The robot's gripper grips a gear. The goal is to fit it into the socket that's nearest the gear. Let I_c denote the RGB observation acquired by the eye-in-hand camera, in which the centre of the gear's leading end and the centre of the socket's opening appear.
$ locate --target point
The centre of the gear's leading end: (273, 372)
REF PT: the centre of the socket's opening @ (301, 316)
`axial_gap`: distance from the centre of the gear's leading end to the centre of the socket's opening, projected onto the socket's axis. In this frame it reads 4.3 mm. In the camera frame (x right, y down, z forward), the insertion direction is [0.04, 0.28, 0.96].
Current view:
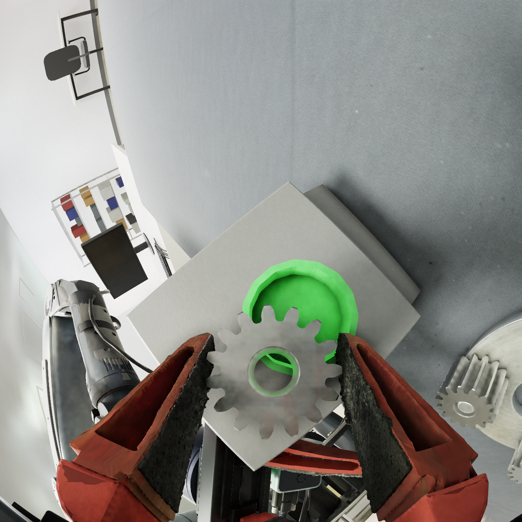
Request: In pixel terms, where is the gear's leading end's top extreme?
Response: (273, 319)
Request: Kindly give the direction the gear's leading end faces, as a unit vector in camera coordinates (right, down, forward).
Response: [0.05, 0.41, 0.91]
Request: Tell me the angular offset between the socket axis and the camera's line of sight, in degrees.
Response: 8
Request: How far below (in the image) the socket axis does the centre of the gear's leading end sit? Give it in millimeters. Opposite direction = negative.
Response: 22.2
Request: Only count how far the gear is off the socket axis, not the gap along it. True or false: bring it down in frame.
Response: False
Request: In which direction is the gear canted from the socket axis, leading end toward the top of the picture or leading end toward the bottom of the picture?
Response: Down
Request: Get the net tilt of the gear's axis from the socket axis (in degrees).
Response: 8
